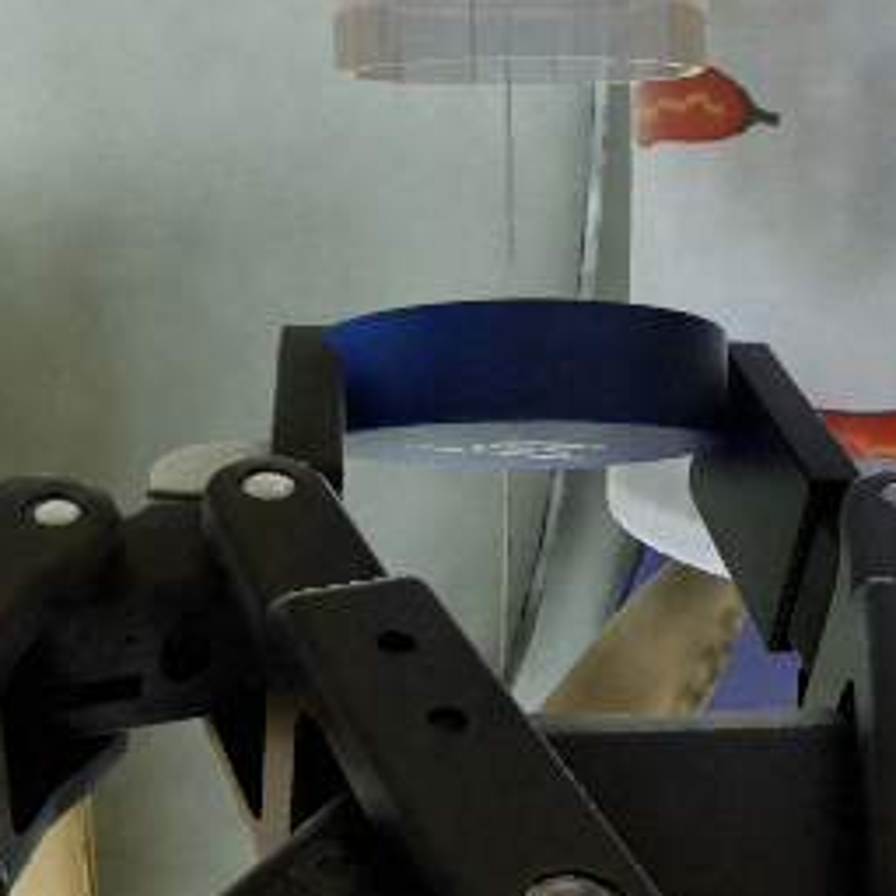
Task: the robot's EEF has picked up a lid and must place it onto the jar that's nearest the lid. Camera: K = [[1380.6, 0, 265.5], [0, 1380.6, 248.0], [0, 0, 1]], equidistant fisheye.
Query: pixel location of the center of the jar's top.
[519, 73]
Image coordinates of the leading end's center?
[522, 343]
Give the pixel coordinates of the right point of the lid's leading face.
[727, 340]
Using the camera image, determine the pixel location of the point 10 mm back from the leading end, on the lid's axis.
[522, 425]
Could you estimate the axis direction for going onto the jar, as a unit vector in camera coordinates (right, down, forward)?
[-0.01, -1.00, -0.05]
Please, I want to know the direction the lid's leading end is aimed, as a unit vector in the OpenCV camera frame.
[0.03, -0.97, 0.26]
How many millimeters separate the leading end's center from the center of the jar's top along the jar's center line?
33 mm
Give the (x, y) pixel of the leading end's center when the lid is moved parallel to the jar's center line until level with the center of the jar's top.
[520, 75]
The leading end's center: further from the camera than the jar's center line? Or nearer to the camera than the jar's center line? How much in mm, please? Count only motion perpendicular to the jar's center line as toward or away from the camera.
Hard to tell from this view: somewhere between 9 mm nearer and 14 mm further. I'd look again from closer, or from another side.
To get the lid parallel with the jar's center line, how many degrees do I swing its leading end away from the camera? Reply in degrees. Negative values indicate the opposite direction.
-18
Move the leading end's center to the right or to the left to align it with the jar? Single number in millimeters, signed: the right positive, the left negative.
0
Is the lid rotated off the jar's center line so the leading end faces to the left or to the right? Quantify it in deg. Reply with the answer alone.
1° left
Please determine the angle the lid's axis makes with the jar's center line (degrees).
18
